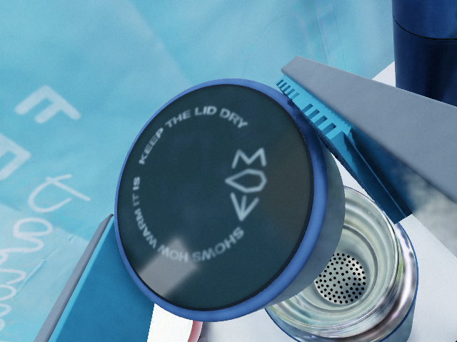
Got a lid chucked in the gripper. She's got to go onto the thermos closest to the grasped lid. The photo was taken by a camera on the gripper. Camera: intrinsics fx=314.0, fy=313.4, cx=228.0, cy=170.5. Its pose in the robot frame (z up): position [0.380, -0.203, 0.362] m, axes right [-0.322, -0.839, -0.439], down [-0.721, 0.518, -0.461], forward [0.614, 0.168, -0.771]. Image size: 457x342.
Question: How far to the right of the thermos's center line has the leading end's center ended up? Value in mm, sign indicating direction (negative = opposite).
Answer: -16.4
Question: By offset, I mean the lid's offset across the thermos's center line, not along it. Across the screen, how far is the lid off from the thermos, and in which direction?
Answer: 16.4 mm to the left
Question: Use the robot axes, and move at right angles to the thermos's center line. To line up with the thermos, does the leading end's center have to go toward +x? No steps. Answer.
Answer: No
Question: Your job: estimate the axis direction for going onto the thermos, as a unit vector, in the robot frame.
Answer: [0.00, 0.00, -1.00]
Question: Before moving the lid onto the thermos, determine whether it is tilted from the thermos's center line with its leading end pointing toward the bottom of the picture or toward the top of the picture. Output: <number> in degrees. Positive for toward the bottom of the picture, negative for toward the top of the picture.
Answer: -14
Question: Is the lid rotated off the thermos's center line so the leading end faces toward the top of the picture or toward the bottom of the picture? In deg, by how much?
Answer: Up, 14°
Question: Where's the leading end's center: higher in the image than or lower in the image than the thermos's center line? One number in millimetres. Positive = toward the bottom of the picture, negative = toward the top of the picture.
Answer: -10.8
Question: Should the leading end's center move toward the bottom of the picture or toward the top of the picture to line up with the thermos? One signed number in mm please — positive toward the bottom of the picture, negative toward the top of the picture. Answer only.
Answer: 10.8
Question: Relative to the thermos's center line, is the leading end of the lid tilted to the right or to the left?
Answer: Right
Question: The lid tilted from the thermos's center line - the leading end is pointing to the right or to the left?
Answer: Right
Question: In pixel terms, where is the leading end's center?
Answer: (245, 203)
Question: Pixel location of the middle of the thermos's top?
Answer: (314, 248)
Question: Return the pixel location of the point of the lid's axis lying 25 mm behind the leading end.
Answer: (204, 190)
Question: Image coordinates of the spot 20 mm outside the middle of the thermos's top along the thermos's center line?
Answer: (299, 230)
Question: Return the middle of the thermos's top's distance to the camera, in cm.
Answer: 11.7 cm
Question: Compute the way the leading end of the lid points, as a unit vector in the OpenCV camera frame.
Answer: [0.47, 0.23, 0.85]
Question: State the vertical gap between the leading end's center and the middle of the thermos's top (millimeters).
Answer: 22.8 mm
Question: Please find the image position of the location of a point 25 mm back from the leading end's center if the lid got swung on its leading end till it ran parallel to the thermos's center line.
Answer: (208, 168)
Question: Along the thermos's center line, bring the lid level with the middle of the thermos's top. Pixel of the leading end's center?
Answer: (268, 226)
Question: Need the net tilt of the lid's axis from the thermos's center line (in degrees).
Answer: 14°
